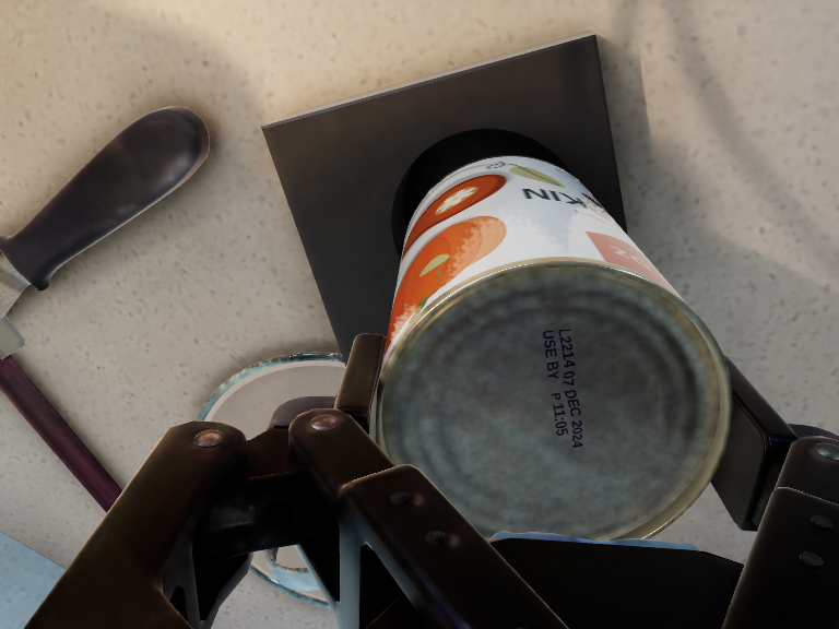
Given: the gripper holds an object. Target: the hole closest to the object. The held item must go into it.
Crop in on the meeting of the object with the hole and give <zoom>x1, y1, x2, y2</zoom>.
<zoom>270, 90, 730, 550</zoom>
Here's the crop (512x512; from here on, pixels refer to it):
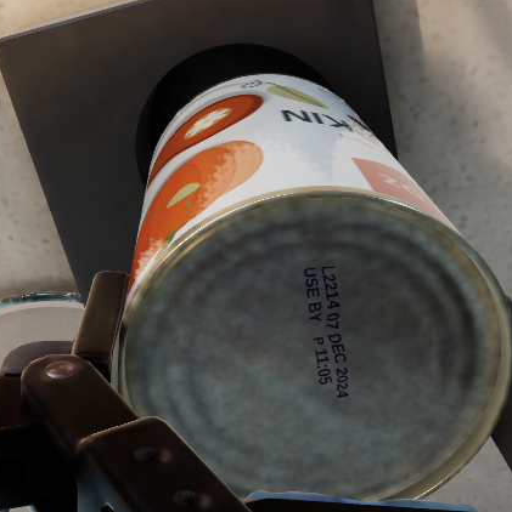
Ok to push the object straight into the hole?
No. Tilt the object's rear end 7 degrees left and 3 degrees to the far side, pivoting on its leading end. Move the object 9 mm left and 3 mm to the near side. Then slide it straight in.
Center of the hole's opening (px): (240, 153)
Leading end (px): (262, 187)
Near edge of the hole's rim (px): (261, 44)
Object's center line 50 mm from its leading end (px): (278, 248)
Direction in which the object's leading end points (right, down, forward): [0.03, -0.39, 0.92]
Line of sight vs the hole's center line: 18 degrees
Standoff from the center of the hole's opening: 20 mm
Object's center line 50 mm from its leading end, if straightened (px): (252, 254)
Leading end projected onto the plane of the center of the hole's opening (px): (265, 167)
